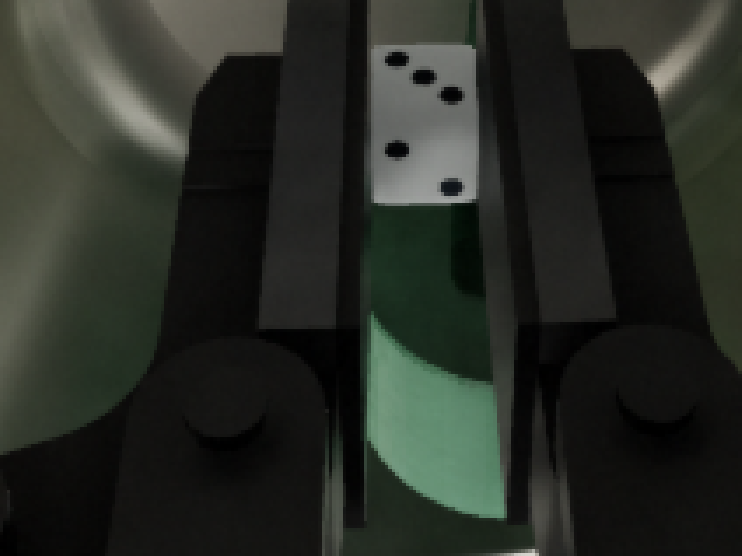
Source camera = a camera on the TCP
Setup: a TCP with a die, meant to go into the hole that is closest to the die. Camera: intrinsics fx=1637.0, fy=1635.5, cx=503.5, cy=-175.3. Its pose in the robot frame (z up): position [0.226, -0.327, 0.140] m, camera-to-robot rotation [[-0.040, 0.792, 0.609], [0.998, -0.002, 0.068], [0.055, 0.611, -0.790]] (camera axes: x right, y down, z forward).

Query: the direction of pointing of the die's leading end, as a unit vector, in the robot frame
[1.00, 0.01, 0.07]
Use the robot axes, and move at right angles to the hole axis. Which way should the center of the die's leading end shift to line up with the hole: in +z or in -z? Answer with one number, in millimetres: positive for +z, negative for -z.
-2.4
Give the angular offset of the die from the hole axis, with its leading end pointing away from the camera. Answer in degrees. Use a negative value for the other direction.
-4
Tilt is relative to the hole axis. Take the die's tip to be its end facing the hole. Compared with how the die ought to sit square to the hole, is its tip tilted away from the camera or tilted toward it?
Toward it
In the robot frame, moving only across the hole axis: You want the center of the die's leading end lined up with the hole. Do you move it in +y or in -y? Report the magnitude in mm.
+y, 8.9 mm
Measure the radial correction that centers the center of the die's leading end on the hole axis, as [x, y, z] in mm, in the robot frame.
[-0.1, 8.9, -2.4]
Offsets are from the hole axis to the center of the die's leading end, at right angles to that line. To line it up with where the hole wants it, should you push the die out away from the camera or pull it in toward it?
Push out
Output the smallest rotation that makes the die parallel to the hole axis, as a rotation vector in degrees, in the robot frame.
[0, 4, 0]
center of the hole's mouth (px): (514,242)
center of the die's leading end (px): (423,168)
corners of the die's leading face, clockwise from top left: (365,127), (480,125), (485,211), (363,214)
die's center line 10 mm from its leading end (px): (424,87)
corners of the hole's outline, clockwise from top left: (449,193), (572,191), (582,294), (452,297)
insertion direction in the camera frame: [-0.03, 0.79, 0.61]
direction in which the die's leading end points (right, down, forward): [-0.03, 0.83, 0.55]
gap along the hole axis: 14.1 mm
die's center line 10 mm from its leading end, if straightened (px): (423,93)
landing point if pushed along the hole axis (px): (424,264)
